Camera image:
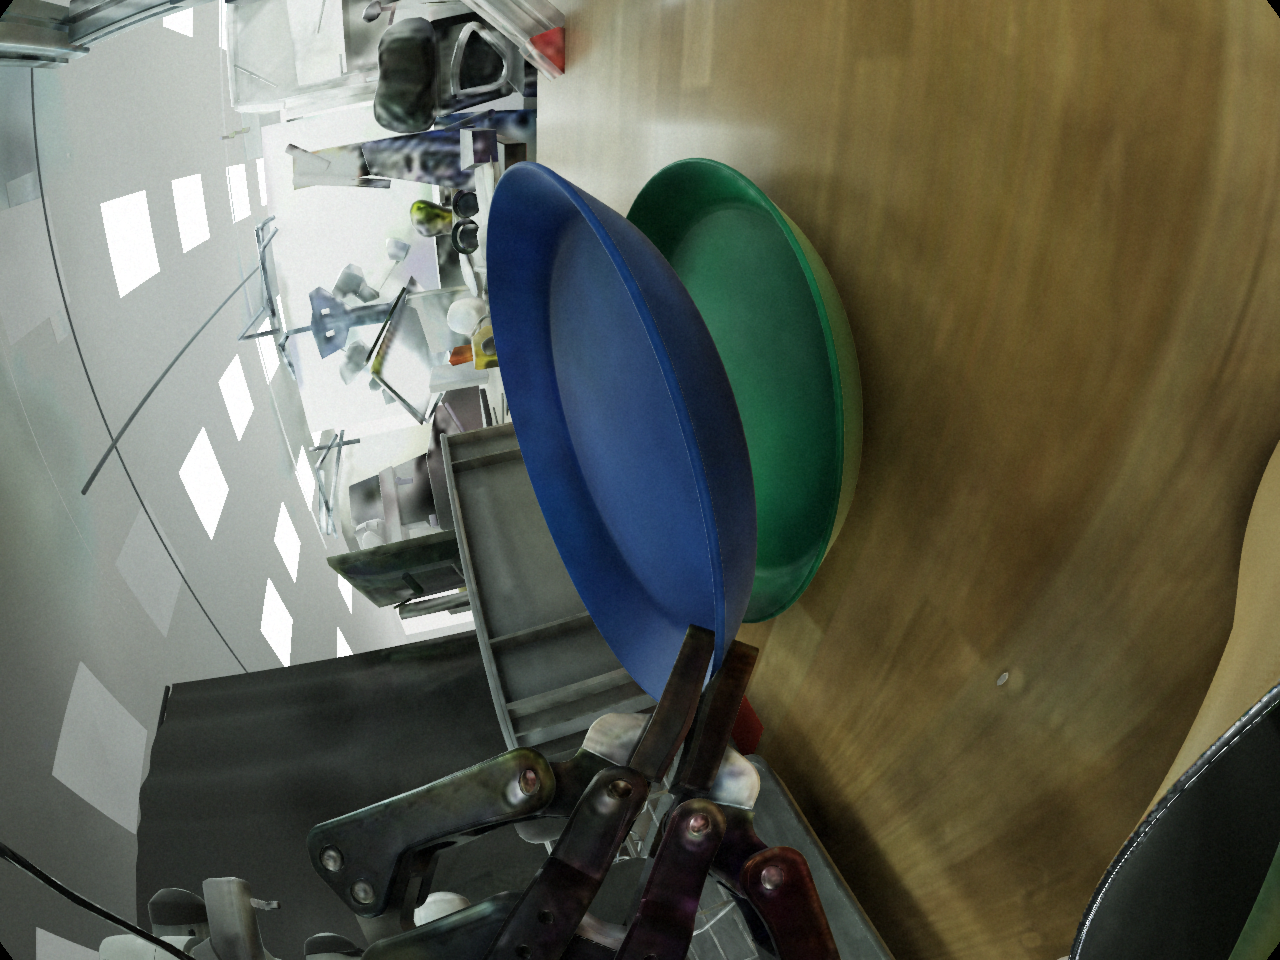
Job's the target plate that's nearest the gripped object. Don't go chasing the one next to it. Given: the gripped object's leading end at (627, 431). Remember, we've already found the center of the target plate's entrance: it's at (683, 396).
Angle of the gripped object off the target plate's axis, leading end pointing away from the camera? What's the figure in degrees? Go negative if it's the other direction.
1

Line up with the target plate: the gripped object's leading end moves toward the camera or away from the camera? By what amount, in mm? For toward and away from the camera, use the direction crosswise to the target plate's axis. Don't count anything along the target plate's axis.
Away, 19 mm

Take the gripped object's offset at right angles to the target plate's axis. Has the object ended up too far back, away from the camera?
No

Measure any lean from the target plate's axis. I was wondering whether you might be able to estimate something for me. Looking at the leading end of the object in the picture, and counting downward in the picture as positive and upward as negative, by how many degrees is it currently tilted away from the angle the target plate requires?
-7°

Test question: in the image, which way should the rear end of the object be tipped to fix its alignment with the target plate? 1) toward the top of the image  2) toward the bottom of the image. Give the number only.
1

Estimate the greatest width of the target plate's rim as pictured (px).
460 px

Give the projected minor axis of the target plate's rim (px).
218 px

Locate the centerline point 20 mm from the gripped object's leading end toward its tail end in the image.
(574, 448)

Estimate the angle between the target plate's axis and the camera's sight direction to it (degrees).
65 degrees

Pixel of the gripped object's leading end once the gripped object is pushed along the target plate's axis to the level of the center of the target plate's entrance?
(708, 417)
